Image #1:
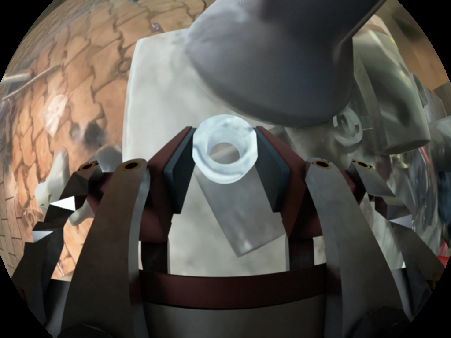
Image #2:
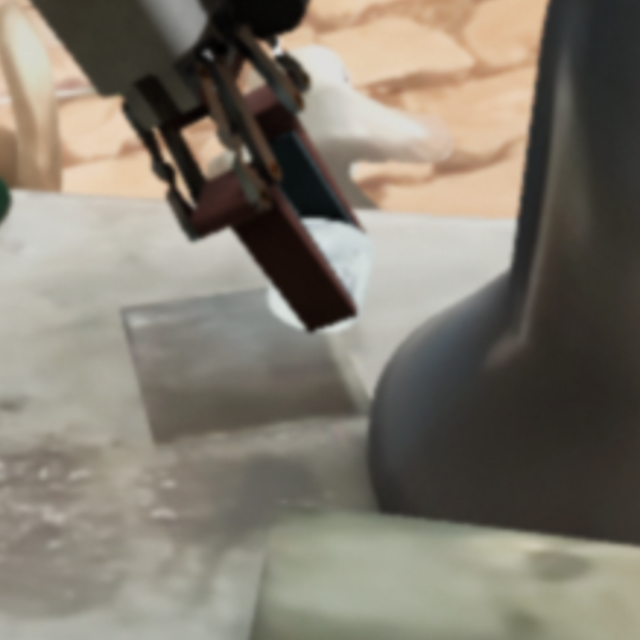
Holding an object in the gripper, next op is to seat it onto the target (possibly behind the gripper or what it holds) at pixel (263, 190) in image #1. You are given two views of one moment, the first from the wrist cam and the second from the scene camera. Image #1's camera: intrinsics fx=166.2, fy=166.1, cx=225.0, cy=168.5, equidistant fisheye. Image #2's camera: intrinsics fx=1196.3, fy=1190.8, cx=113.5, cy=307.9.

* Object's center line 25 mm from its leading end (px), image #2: x=324, y=250
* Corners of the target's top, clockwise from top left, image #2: x=117, y=305, x=312, y=281, x=380, y=418, x=155, y=449
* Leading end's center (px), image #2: x=315, y=301
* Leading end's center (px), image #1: x=224, y=156
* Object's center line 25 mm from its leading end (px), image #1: x=225, y=146
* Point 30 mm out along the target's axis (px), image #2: x=242, y=297
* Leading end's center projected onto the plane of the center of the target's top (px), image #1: x=224, y=159
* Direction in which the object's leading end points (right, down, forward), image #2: [-0.03, 0.79, 0.62]
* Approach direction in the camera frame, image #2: [0.03, 0.79, 0.61]
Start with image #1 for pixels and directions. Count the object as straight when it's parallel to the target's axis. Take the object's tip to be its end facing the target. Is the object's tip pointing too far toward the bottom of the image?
Yes
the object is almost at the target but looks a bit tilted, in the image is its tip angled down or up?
its tip is angled down.
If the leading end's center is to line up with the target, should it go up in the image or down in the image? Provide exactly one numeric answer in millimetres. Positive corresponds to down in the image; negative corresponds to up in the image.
24
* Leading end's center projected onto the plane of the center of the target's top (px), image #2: x=313, y=320
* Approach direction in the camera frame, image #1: [-0.04, 0.11, 0.99]
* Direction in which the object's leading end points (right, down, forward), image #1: [-0.02, 0.17, 0.98]
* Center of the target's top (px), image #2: x=240, y=358
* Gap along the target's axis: 10 mm
